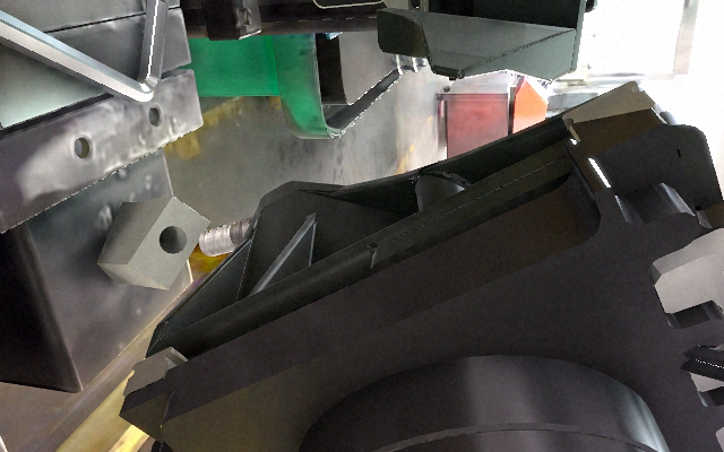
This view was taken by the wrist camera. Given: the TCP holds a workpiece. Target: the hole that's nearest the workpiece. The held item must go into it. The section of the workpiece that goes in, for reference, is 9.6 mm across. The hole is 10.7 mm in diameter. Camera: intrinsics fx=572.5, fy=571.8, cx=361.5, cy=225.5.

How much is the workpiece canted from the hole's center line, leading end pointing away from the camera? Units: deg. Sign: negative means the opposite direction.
-15
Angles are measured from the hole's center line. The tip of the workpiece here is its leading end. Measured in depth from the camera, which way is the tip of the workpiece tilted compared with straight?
Toward the camera
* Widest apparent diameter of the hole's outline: 28 px
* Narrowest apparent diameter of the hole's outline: 27 px
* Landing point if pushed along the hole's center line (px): (186, 244)
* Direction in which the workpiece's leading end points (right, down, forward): [-0.79, 0.19, 0.58]
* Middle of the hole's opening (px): (173, 239)
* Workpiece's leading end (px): (208, 243)
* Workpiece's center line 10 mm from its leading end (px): (226, 238)
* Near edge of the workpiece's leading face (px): (197, 243)
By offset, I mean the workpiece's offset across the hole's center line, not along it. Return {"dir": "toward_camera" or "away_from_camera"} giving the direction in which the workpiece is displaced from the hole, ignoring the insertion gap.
{"dir": "away_from_camera"}
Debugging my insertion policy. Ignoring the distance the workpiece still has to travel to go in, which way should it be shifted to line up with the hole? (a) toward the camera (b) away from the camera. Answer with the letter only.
a
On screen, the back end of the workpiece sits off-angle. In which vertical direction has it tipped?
Up
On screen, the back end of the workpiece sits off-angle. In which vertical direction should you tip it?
Down
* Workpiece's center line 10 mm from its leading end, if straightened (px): (220, 243)
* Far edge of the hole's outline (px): (187, 239)
